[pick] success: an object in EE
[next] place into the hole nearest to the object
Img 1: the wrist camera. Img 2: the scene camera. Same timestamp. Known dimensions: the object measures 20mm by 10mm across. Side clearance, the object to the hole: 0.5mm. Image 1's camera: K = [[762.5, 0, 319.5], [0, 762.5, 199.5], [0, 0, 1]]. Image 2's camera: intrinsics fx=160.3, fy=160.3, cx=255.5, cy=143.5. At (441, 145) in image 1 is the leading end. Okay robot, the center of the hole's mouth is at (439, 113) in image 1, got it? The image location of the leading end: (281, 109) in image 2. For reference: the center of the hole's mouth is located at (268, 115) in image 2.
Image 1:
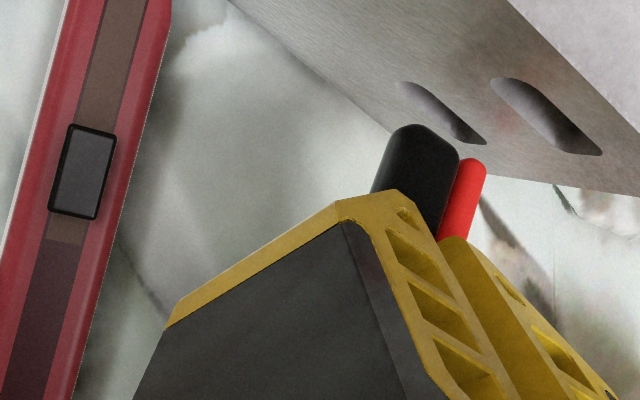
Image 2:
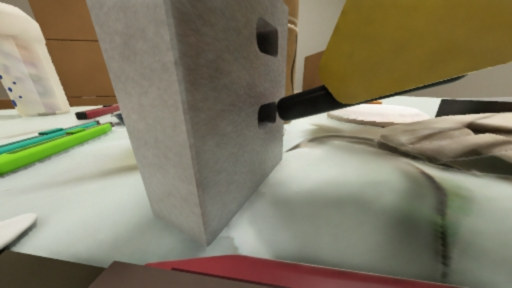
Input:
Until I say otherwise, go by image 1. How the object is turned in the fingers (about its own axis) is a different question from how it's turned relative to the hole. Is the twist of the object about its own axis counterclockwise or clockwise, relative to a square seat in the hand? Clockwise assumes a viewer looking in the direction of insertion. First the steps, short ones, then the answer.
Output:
Across its leading end, its midline runs from (406, 119) to (475, 169)
Square in the fingers, that would run from (409, 118) to (472, 170)
So it's rolled about 5° counterclockwise
Final answer: counterclockwise
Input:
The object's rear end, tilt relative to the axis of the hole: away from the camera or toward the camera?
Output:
toward
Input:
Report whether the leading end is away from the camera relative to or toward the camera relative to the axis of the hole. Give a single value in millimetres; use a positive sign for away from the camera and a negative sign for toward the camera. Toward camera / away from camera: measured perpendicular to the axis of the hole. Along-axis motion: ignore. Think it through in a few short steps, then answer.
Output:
Image 1: leading end at (441, 145), hole at (439, 113)
Image 2: leading end at (281, 109), hole at (268, 115)
Let g be the gap along the axis, d the offset away from image 1's camera, and s the offset to the right in image 1
s ≈ 3.6 mm
In image 1 it looks 4.9 mm out along the axis: 0.95 g + 0.3 d = 4.9
In image 2 it looks -3.0 mm across the axis (down is positive): 0.76 d - 0.65 s = -3.0
Solving: g = 5.4 mm, d = -0.9 mm
Final answer: -0.9
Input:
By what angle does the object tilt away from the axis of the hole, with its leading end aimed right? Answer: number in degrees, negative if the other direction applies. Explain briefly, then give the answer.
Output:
Leading end at (441, 145)
10 mm back along its center line: (426, 190)
If it were straight, that would be at (414, 189)
The difference has a component of 10.8 px right
At about 5.35 px/mm, that's 10.8 / 5.35 = 2.0 mm
Its rear end leans asin(2.0 / 10) = 12° that way, so its leading end points left
Final answer: -12
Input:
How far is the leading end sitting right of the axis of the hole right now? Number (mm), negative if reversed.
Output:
3.6
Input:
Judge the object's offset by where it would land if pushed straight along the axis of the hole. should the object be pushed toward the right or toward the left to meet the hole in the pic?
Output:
toward the left
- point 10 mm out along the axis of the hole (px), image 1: (412, 156)
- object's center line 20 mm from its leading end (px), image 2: (329, 96)
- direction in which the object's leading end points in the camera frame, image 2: [-0.86, 0.16, 0.48]
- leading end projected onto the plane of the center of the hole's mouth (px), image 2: (270, 109)
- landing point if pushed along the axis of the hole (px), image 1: (456, 122)
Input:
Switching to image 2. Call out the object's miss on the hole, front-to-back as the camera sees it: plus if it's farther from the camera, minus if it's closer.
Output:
+2.2 mm
